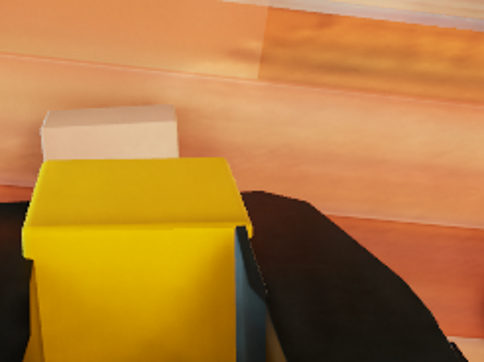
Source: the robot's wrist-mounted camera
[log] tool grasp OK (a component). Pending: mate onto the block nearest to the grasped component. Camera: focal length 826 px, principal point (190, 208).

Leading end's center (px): (136, 241)
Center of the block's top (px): (113, 188)
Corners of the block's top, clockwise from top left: (39, 128), (177, 120), (183, 245), (53, 253)
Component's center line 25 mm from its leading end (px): (139, 317)
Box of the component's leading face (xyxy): [41, 155, 227, 322]
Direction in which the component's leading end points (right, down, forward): [-0.07, -0.36, 0.93]
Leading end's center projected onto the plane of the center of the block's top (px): (137, 151)
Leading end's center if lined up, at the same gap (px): (105, 288)
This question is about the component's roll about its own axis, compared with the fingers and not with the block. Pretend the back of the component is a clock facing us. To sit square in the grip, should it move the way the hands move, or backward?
It should move backward, 2.0°.
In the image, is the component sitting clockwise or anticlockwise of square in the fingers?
clockwise
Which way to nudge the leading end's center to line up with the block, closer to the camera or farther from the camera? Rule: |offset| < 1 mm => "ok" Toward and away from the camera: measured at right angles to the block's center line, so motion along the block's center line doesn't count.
Farther
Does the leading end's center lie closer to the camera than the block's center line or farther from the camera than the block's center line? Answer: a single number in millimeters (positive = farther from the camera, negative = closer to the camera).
-8.7
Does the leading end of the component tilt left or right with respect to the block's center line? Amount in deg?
Left, 1.0 deg
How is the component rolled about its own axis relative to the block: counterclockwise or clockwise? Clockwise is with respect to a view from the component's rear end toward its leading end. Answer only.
Clockwise
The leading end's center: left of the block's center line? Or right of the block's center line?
Right
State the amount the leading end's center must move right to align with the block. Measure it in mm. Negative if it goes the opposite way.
-4.7
